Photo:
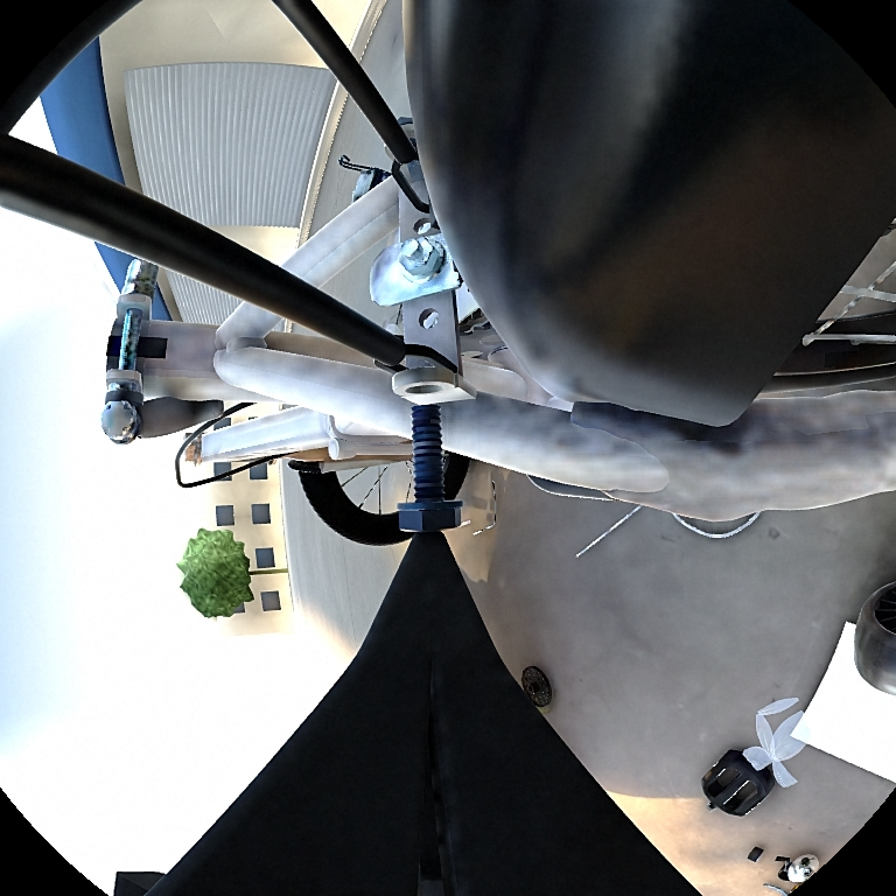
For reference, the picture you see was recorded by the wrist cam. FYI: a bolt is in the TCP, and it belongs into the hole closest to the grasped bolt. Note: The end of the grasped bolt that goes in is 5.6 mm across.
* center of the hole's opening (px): (424, 389)
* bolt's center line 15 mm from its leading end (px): (429, 490)
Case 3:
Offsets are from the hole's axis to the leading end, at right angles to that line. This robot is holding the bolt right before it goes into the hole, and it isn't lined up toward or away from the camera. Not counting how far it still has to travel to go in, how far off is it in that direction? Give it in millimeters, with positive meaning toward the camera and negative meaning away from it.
+3.2 mm
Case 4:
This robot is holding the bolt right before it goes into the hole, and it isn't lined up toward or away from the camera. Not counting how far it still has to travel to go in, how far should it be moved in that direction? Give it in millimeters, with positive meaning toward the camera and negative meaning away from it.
-3.2 mm
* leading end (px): (425, 408)
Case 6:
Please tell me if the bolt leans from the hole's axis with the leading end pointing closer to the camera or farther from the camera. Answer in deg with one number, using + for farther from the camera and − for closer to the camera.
1
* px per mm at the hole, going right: 5.2
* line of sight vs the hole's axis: 76°
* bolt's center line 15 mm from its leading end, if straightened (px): (430, 490)
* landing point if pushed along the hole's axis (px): (424, 385)
